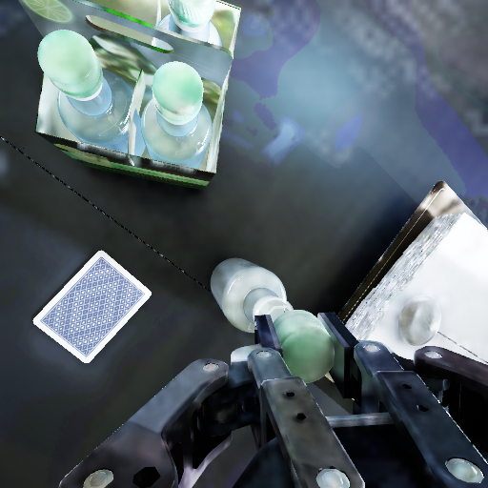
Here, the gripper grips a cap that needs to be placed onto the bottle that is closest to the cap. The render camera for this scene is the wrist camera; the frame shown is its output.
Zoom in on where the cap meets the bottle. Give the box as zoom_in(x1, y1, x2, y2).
zoom_in(210, 270, 320, 380)
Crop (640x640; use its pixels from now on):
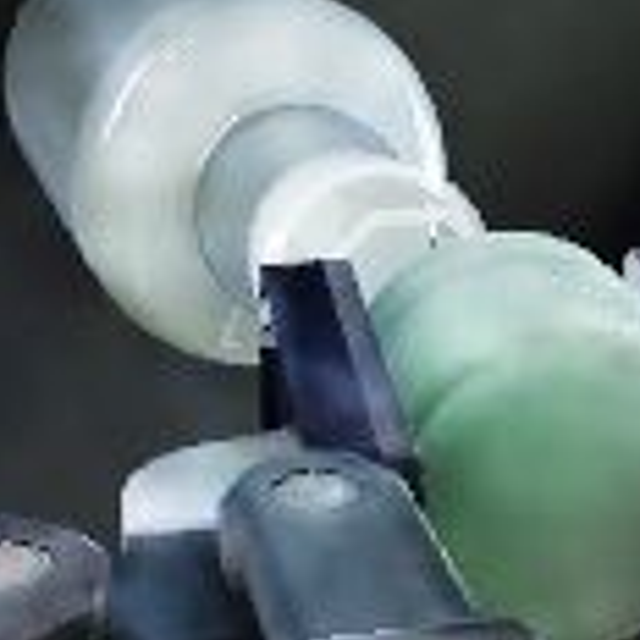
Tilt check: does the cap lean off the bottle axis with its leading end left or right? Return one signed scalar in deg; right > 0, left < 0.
6.7
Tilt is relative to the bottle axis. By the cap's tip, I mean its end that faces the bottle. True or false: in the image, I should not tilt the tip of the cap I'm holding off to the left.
False
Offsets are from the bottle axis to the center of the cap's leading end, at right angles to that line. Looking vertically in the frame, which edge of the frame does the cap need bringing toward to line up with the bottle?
The bottom edge
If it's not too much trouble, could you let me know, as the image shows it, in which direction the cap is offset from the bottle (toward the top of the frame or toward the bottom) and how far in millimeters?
Toward the top of the frame, 3.0 mm
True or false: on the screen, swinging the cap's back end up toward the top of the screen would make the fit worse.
False
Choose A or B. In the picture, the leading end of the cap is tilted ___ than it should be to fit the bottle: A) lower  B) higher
B
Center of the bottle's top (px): (411, 309)
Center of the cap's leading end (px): (498, 379)
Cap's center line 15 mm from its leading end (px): (543, 468)
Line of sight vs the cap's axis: 27.5 degrees
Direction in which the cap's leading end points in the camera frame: [-0.07, -0.18, 0.98]
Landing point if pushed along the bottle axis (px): (384, 278)
